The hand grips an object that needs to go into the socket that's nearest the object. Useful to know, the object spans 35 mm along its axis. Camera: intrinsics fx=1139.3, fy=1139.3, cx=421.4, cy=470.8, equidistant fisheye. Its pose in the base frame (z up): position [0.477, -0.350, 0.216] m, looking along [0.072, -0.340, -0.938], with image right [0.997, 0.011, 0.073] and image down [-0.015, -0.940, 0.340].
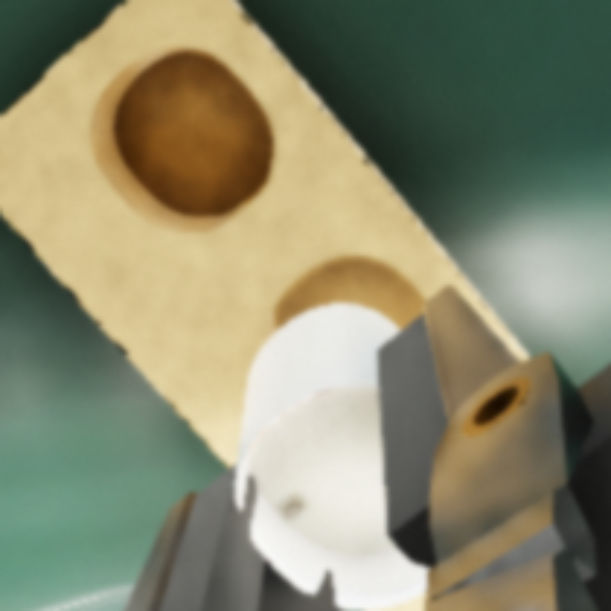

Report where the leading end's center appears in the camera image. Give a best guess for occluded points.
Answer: [347, 399]

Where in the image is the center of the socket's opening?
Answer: [358, 347]

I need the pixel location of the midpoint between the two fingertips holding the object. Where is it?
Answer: [361, 471]

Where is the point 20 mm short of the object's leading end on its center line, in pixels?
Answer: [355, 453]

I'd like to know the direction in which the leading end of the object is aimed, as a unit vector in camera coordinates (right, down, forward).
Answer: [-0.11, -0.41, 0.90]

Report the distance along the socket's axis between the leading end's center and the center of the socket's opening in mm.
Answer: Can't tell exactly when looking along the axis: about 22 to 43 mm. A side view would help.

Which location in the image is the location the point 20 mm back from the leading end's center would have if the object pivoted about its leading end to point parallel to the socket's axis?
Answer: [349, 442]

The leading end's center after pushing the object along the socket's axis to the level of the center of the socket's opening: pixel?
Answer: [345, 350]

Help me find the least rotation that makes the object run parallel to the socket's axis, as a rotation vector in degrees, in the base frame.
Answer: [-5, -2, 0]

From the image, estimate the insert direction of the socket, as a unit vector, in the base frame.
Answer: [0.00, 0.00, -1.00]

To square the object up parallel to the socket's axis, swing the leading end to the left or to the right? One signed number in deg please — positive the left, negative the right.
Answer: -2

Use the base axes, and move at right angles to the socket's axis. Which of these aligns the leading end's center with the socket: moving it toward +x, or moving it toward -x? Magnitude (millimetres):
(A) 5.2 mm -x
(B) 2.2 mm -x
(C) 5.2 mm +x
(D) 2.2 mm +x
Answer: D

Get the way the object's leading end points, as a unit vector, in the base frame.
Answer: [-0.04, 0.08, -1.00]

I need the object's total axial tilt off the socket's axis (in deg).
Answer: 5
